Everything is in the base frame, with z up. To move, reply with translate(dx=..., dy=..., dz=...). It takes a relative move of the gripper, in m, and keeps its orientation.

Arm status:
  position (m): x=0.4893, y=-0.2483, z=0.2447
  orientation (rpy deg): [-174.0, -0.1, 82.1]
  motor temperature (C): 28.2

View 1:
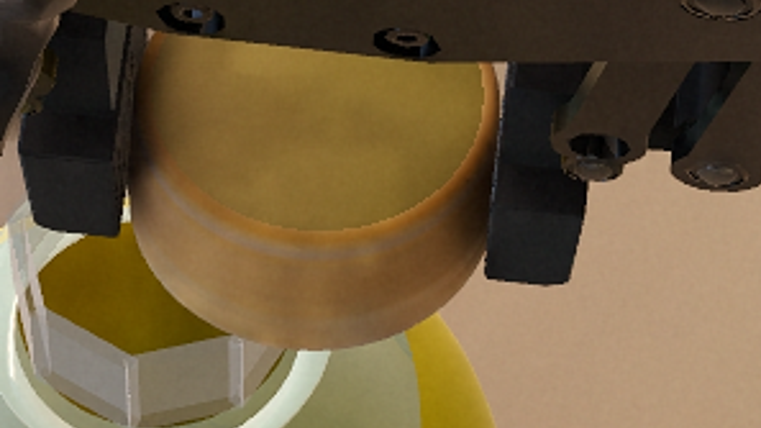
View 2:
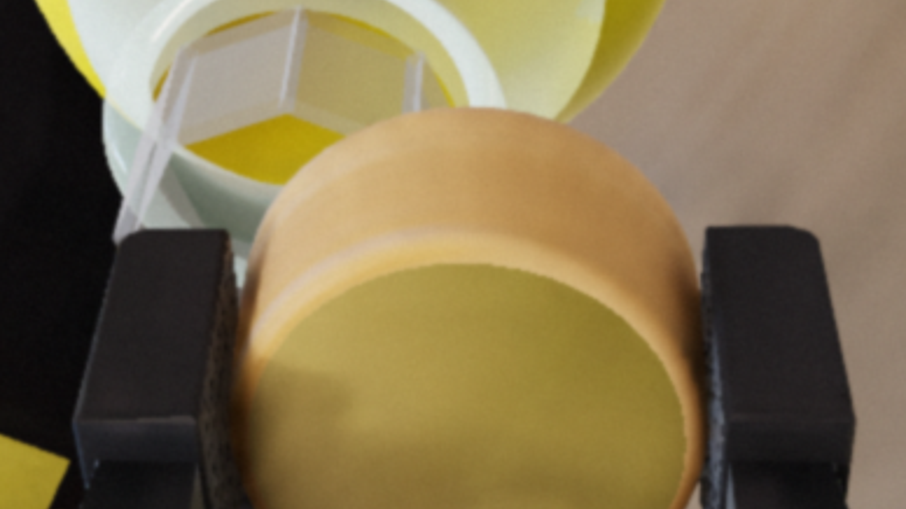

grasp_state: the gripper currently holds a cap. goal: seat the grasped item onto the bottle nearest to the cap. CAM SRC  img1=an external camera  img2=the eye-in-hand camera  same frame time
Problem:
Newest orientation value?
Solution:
[-174.0, -0.1, 82.1]
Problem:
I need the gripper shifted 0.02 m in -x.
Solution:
translate(dx=-0.0200, dy=0.0000, dz=0.0000)
